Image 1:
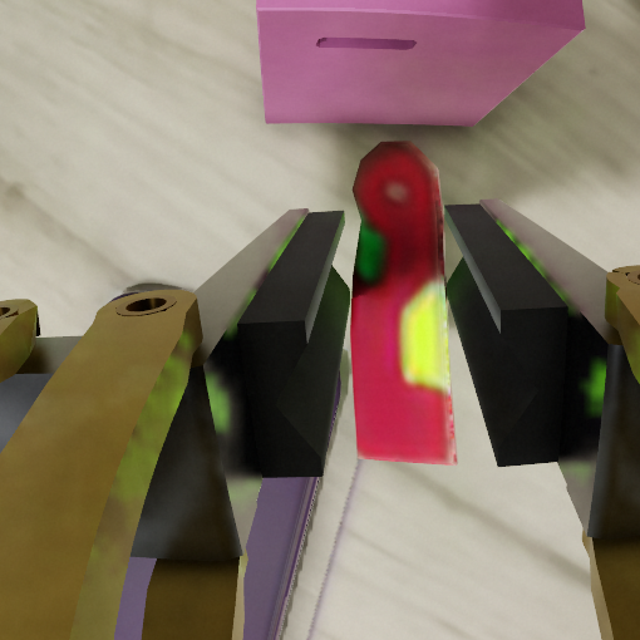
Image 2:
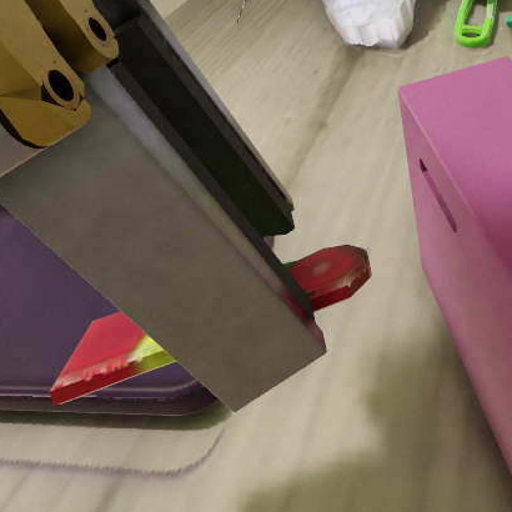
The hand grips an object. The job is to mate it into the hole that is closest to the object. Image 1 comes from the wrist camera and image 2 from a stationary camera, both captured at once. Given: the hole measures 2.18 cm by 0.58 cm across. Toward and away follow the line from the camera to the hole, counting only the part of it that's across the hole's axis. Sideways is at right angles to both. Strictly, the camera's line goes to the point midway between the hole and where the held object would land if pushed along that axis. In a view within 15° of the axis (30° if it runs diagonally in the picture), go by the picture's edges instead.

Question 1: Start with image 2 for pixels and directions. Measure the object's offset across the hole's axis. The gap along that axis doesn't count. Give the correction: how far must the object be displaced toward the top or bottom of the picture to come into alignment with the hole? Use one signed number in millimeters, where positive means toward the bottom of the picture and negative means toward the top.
-10 mm
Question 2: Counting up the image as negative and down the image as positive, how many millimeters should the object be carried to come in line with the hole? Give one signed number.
-10 mm
